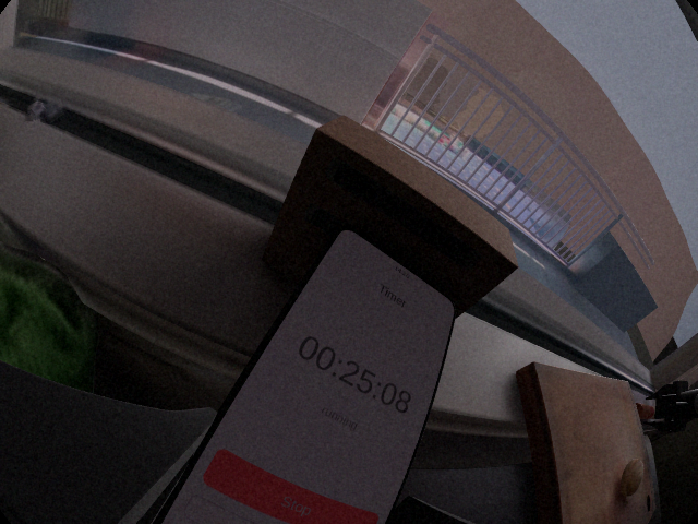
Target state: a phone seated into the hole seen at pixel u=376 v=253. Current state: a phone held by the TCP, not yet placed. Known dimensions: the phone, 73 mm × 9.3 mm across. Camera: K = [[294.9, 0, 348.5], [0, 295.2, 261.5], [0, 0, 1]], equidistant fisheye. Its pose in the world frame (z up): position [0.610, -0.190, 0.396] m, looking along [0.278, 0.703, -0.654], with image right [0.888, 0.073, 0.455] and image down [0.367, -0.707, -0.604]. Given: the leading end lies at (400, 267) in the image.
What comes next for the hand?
Tilt the phone's back end 3.5° to the right and 10.1° nearer to the camera, pivoting on its leading end. Roll it 2.7° anticlockwise, as seen from its back end. Shift the phone 13.5 mm to the left. Then guide it straight in.
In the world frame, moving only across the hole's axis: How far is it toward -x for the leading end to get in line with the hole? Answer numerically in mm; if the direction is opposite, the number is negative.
12.4
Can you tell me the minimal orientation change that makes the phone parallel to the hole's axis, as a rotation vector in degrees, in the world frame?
[-10, 3, 0]
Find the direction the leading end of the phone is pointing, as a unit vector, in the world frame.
[0.27, 0.95, 0.19]
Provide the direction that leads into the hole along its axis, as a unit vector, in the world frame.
[0.27, 0.96, 0.00]
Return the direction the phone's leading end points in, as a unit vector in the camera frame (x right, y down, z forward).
[0.39, -0.68, 0.62]
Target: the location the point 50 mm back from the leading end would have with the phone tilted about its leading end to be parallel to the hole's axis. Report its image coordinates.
(375, 347)
